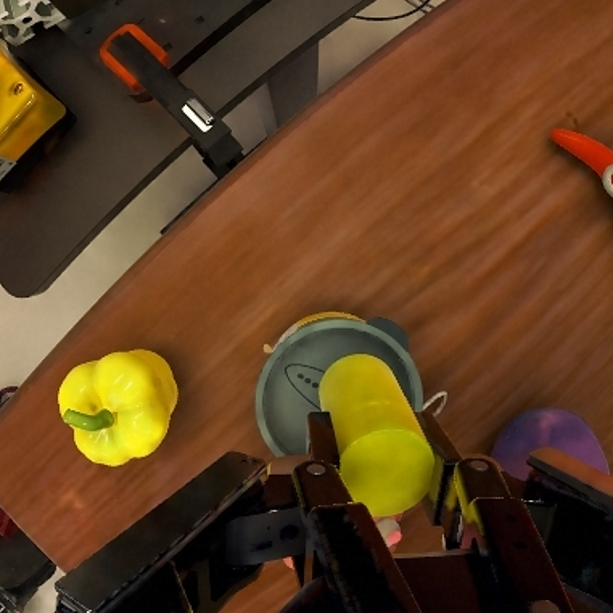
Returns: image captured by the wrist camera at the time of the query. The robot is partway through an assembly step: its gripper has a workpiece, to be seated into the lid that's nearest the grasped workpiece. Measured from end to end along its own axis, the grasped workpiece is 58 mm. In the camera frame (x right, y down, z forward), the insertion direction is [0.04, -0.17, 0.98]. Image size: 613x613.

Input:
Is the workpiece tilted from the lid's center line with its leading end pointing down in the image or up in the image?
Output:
up
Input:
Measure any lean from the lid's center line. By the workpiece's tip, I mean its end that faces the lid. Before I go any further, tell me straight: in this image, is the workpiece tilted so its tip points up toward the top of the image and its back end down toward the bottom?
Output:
Yes
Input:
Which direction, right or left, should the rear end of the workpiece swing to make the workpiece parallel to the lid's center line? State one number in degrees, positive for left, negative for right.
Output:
2
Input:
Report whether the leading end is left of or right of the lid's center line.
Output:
right
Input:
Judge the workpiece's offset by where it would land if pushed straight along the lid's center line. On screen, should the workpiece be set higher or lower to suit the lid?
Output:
lower
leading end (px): (357, 390)
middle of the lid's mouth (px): (339, 404)
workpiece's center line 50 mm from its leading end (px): (380, 460)
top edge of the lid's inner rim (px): (341, 328)
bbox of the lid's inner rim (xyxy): [263, 328, 414, 475]
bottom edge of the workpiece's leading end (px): (355, 425)
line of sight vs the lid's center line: 15°
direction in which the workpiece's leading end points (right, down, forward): [0.00, -0.36, 0.93]
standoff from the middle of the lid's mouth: 3 mm
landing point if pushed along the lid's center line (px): (356, 388)
